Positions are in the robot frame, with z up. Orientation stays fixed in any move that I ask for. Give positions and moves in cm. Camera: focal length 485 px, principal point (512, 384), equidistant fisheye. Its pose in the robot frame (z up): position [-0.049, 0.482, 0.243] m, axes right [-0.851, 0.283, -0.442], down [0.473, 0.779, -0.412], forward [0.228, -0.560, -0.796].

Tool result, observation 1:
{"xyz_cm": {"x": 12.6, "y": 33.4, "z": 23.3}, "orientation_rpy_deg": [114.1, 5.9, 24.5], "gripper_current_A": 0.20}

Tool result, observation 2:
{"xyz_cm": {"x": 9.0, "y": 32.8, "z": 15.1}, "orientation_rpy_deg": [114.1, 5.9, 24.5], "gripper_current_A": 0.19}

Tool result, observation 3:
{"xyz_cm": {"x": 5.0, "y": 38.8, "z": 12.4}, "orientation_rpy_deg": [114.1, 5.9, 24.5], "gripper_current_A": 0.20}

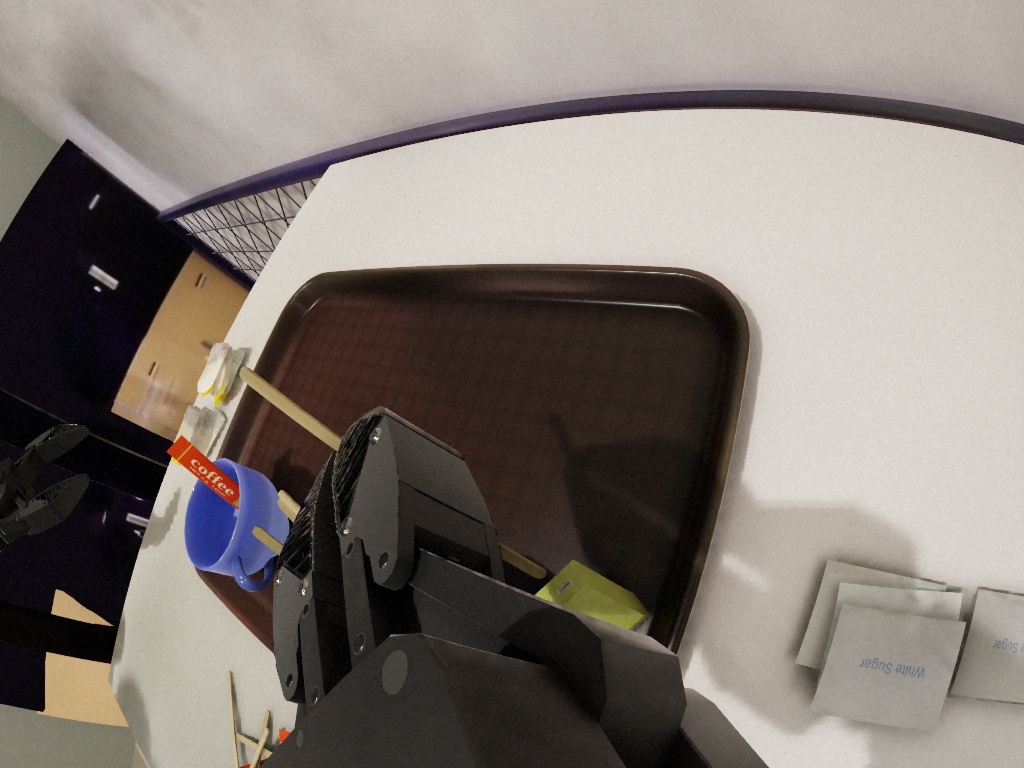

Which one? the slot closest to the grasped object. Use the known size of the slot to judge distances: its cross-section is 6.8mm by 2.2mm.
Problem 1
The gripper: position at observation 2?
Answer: {"x": 9.0, "y": 32.8, "z": 15.1}

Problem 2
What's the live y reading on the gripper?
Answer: 38.8 cm

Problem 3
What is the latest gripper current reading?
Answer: 0.20 A

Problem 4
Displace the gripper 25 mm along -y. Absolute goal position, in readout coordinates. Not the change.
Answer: {"x": 5.0, "y": 36.3, "z": 12.4}
